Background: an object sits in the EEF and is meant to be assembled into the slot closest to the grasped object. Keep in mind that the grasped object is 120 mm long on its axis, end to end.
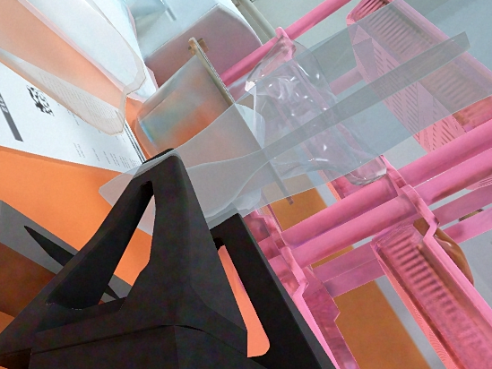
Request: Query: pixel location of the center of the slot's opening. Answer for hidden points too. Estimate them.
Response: (77,266)
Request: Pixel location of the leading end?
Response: (141,226)
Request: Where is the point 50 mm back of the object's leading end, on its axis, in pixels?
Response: (253,162)
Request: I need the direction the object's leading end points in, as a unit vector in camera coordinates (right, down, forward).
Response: [-0.75, 0.43, 0.51]
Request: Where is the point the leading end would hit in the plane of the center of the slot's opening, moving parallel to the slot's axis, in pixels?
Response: (98,252)
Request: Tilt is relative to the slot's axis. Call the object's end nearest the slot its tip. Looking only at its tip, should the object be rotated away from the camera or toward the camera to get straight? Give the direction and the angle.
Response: Toward the camera, 11°
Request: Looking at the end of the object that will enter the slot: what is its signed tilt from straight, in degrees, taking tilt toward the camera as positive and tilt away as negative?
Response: -11°
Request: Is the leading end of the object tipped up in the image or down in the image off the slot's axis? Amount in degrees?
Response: Up, 1°
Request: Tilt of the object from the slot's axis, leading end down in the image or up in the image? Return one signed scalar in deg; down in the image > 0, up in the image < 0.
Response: -1
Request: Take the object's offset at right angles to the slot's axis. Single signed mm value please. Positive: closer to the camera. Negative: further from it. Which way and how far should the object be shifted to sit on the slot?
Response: 19.3
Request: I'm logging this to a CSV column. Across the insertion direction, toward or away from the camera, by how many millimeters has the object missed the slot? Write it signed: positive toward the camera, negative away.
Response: -19.3
